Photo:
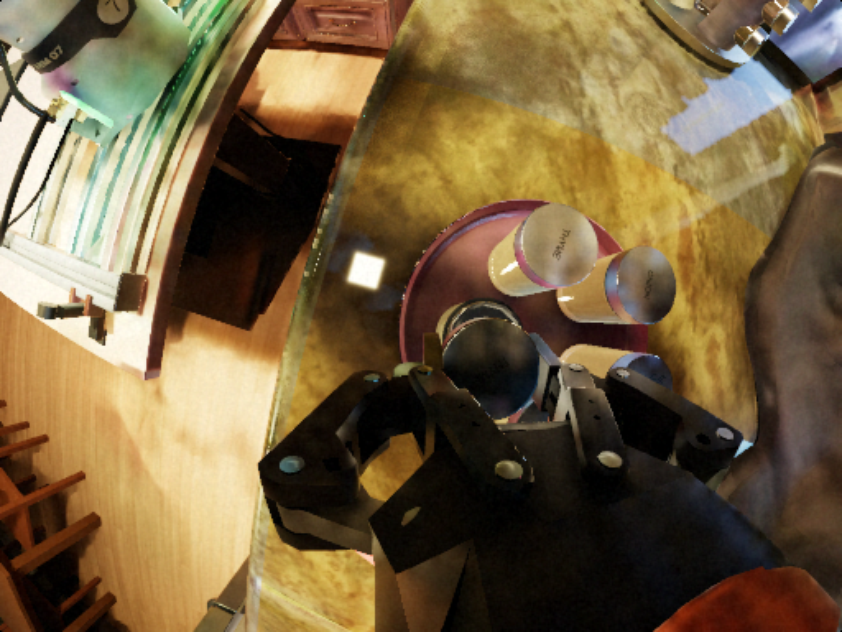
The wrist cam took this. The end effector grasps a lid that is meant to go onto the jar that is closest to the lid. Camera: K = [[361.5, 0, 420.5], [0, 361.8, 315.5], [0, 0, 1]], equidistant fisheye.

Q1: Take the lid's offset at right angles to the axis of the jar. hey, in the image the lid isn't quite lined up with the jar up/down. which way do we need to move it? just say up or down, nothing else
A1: up

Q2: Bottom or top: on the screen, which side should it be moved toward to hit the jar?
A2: top

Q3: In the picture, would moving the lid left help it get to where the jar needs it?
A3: No

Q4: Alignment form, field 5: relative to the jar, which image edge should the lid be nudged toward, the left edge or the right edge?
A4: Right edge

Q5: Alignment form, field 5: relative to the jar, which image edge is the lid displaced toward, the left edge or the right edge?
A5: Left edge
